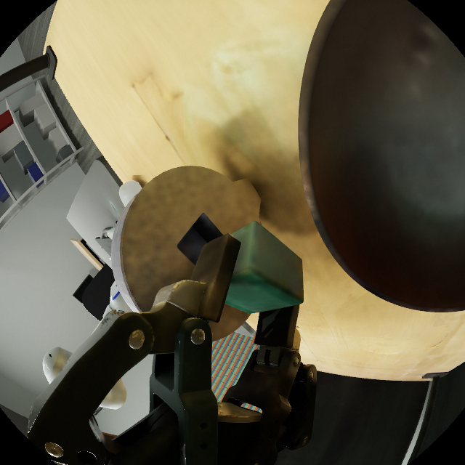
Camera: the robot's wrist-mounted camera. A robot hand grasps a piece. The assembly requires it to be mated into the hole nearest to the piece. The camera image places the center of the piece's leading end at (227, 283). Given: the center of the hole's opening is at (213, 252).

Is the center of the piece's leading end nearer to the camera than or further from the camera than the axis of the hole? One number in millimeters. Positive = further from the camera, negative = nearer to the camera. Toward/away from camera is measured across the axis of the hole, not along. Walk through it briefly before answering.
Leading end at (227, 283), hole at (213, 252)
Gap along the axis ≈ 15.0 mm
Pushed straight in, it lands at (211, 282)
Its miss has a component of 2.6 px nearer to the camera
Scale that way ≈ 1.25 px/mm
Offset = 2.6 / 1.25 = 2.1 mm
Answer: -2.1

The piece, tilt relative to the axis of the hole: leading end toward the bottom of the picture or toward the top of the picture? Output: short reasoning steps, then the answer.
Leading end at (227, 283)
30 mm back along its center line: (270, 268)
If it were straight, that would be at (271, 284)
The difference has a component of 16.3 px toward the top of the picture
At about 2.13 px/mm, that's 16.3 / 2.13 = 7.7 mm
Its back end leans asin(7.7 / 30) = 15° that way, so its leading end points toward the bottom of the picture
Answer: Down

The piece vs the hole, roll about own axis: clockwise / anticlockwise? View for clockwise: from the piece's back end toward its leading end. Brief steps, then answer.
Across its leading end, its midline runs from (224, 304) to (231, 263)
Matched to the hole, that would run from (220, 302) to (234, 266)
So it's rolled about 12° anticlockwise
Answer: Anticlockwise

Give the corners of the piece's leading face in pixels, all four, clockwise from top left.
(205, 247), (253, 277), (249, 314), (193, 290)

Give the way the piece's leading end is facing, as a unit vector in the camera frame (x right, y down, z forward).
[-0.68, 0.39, 0.62]
